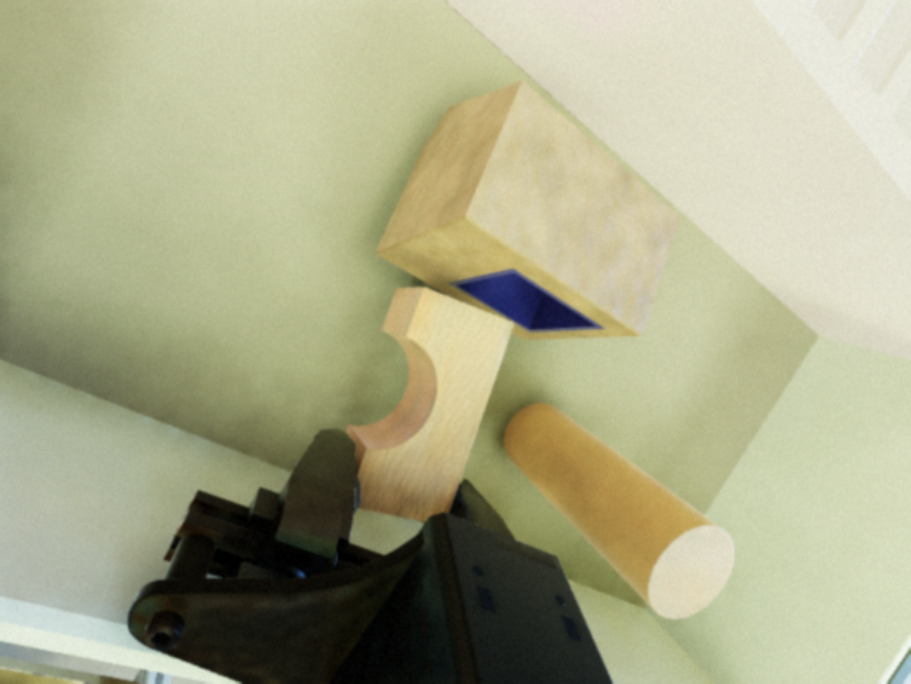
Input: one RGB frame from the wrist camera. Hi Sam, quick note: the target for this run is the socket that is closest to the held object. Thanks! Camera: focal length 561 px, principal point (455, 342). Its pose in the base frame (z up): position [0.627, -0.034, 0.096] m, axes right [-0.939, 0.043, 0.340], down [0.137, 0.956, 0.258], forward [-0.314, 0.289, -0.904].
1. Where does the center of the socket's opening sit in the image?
(523, 304)
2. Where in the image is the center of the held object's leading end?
(453, 304)
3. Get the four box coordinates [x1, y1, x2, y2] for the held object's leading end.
[396, 286, 515, 322]
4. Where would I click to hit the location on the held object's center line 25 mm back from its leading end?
(425, 383)
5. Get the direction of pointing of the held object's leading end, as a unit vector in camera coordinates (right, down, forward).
[0.33, -0.94, 0.04]
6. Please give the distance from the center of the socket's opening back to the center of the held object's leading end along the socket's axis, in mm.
8
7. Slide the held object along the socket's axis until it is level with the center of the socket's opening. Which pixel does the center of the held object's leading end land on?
(462, 281)
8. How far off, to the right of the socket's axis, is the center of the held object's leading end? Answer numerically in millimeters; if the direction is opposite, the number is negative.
-20
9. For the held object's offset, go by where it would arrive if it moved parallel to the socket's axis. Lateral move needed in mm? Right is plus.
20 mm
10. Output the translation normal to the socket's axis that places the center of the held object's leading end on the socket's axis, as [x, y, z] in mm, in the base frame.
[-15.8, 7.1, 9.3]
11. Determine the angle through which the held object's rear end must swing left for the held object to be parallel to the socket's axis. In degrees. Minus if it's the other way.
3
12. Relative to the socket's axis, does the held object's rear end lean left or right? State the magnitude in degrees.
3° right
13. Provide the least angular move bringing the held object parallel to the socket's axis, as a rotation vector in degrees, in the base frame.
[8, -3, -7]
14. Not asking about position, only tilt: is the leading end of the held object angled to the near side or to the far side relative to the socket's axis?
near side
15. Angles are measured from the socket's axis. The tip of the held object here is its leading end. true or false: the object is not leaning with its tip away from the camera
true
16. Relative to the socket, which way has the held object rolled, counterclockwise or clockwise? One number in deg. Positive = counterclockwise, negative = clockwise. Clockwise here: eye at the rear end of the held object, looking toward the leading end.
7
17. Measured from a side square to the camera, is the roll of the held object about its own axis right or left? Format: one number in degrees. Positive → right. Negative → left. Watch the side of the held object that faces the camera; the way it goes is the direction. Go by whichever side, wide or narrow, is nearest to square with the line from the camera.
19
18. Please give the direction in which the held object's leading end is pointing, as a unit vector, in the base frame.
[-0.45, -0.88, -0.17]
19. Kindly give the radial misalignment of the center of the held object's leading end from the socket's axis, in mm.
20
